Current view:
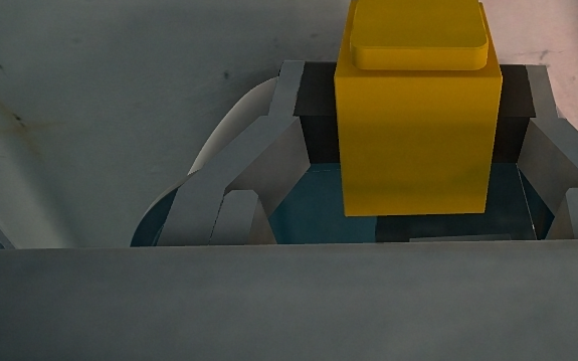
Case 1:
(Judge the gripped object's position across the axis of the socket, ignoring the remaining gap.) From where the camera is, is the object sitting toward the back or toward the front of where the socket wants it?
back
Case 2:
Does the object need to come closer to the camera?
Yes.
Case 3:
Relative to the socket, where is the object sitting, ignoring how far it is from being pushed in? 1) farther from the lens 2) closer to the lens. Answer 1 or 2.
1
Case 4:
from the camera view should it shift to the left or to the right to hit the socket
to the right
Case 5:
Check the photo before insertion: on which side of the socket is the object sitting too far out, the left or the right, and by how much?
The left, 15.7 mm
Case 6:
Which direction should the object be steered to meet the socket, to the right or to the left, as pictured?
It should be steered to the right.
